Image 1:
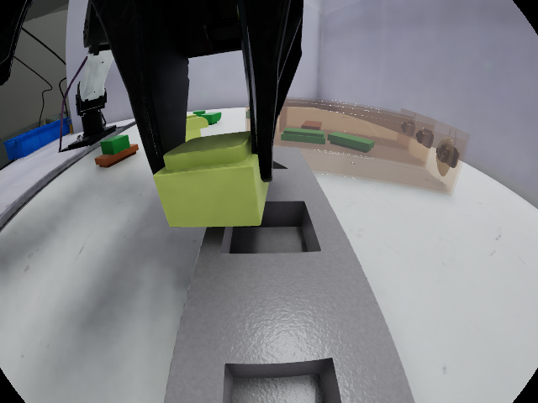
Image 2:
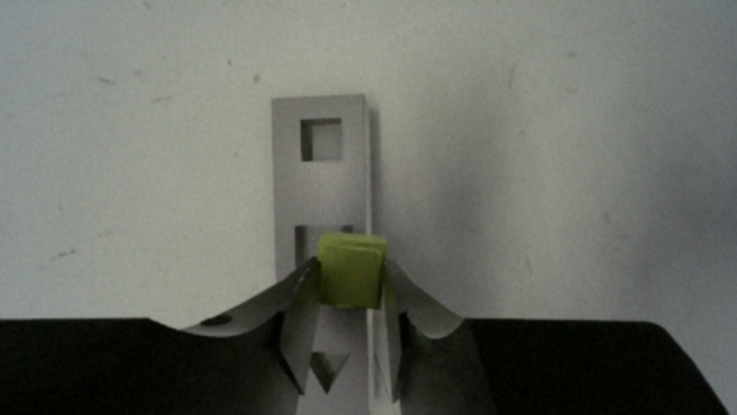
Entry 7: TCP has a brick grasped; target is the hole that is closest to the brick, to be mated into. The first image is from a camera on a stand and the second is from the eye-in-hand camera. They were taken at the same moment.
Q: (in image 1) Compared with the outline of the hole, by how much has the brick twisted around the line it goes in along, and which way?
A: Clockwise, 7°.

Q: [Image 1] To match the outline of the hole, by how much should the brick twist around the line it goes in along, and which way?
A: Anticlockwise, 7°.

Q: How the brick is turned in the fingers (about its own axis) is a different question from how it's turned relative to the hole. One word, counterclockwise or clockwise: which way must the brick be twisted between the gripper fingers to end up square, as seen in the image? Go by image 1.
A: counterclockwise

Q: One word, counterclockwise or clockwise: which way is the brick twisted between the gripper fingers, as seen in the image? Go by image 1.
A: clockwise

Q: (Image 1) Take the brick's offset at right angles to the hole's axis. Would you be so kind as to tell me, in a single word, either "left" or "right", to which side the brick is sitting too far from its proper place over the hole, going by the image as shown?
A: left

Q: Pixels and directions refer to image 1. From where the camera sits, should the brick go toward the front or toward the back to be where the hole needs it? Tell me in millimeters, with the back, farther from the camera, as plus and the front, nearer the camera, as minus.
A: -4.5 mm

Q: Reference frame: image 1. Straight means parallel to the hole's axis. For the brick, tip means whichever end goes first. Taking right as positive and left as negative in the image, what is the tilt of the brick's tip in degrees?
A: 6°

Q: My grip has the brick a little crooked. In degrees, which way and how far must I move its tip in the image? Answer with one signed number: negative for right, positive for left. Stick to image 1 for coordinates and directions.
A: 6°

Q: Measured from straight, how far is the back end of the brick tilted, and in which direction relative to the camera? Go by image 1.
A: 3°, away from the camera
